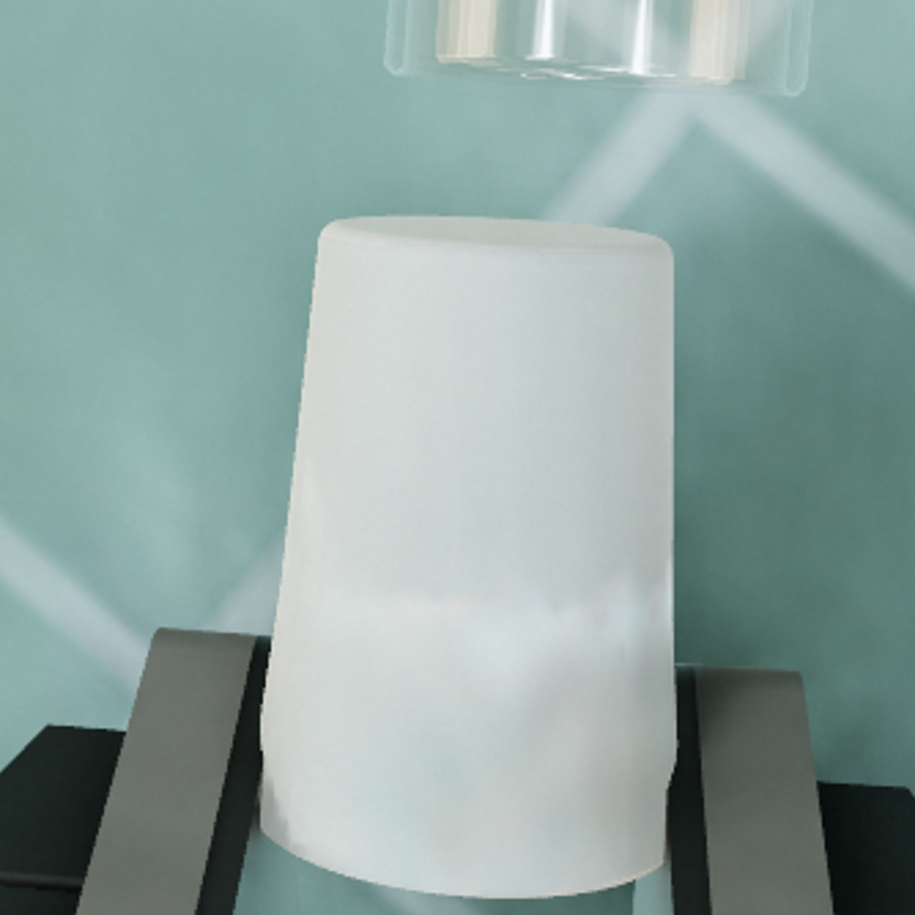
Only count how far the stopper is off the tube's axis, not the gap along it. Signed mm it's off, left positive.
3.9 mm
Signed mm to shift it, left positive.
-3.9 mm
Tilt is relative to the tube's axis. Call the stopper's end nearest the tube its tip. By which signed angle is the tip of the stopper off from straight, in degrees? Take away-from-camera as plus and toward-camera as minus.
-2°
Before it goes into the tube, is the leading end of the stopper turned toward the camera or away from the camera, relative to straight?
toward
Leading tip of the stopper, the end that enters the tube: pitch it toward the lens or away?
Away
